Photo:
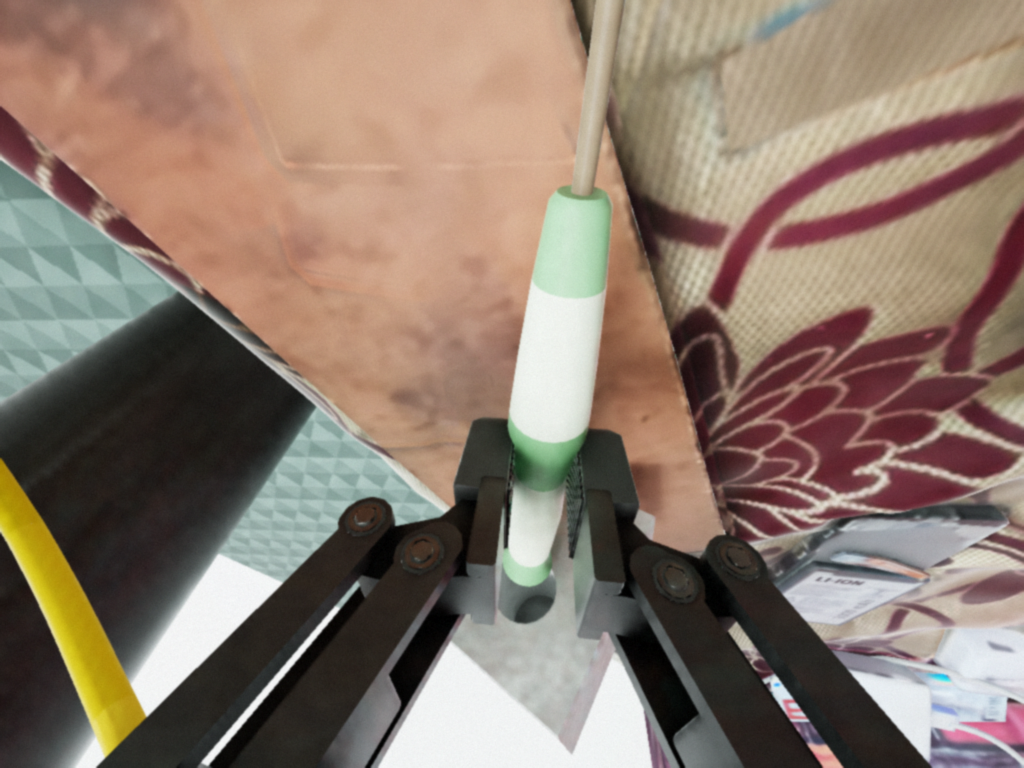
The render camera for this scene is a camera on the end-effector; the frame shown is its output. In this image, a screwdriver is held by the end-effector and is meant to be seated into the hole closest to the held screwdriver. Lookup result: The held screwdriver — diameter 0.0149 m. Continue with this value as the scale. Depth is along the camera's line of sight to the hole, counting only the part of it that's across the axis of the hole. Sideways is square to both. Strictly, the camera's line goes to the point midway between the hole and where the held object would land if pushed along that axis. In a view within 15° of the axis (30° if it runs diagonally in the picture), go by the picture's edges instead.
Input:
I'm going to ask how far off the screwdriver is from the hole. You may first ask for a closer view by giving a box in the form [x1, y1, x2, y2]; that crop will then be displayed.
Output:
[400, 420, 620, 640]
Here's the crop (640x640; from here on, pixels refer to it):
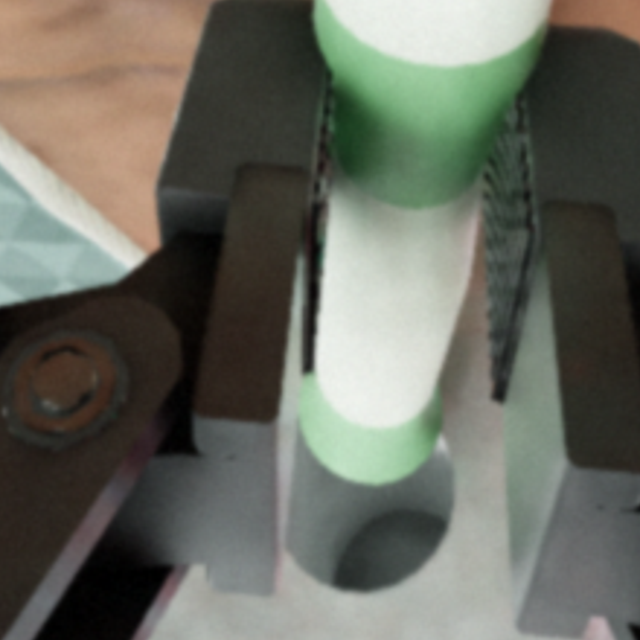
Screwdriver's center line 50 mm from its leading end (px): (409,140)
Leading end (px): (369,413)
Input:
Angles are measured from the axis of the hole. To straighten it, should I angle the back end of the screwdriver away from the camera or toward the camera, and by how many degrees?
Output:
Away from the camera, 7 degrees
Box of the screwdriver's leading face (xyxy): [299, 343, 438, 489]
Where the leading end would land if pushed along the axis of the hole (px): (373,424)
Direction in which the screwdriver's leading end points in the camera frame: [-0.03, 0.73, 0.69]
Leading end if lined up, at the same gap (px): (357,474)
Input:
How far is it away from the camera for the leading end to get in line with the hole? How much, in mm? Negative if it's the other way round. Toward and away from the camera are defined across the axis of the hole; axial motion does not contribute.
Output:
-5
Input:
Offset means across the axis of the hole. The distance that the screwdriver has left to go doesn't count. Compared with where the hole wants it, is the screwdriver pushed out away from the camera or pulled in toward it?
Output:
Pushed out
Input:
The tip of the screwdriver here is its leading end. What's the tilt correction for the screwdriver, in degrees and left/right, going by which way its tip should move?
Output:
11° right
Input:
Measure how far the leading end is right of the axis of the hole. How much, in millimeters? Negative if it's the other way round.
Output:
+3
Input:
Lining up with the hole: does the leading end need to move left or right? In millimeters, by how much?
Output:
Left, 3 mm
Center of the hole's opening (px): (362,486)
